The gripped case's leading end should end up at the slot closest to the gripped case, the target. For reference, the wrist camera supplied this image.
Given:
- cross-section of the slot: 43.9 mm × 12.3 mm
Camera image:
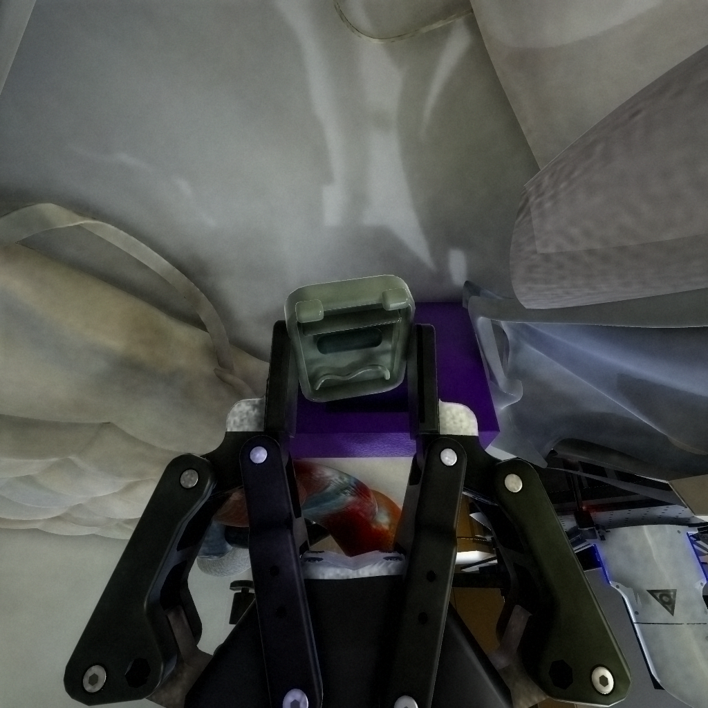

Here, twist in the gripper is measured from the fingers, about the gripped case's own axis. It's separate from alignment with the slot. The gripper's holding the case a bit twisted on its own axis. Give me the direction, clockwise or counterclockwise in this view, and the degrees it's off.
Counterclockwise, 11°
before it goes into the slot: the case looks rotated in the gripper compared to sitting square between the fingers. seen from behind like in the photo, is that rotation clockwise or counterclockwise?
counterclockwise
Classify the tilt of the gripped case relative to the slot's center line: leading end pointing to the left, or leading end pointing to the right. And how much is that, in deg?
Right, 1 degree
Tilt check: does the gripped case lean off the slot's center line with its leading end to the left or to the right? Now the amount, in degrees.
Right, 1 degree
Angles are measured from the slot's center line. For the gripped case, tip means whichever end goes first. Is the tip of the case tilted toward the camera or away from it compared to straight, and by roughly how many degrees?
Toward the camera, 4°
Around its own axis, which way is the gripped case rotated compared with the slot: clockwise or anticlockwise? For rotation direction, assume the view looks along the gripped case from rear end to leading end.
Anticlockwise
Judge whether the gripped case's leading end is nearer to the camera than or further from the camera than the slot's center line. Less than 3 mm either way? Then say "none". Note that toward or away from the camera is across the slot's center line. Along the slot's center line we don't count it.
none
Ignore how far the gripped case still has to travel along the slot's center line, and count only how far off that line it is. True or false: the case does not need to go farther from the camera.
True
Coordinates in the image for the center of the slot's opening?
x=371, y=399
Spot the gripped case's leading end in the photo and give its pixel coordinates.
x=353, y=387
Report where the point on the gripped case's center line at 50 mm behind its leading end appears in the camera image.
x=351, y=303
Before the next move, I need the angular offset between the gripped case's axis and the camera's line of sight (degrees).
33 degrees
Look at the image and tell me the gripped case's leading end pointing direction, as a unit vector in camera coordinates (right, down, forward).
[0.01, 0.62, 0.78]
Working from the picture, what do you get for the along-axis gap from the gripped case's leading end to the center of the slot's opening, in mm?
9 mm
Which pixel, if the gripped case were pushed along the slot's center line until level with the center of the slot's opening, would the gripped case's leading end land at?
x=353, y=396
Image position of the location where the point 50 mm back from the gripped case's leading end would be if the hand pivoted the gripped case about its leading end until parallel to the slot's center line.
x=353, y=310
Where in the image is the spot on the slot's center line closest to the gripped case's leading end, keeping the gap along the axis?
x=372, y=390
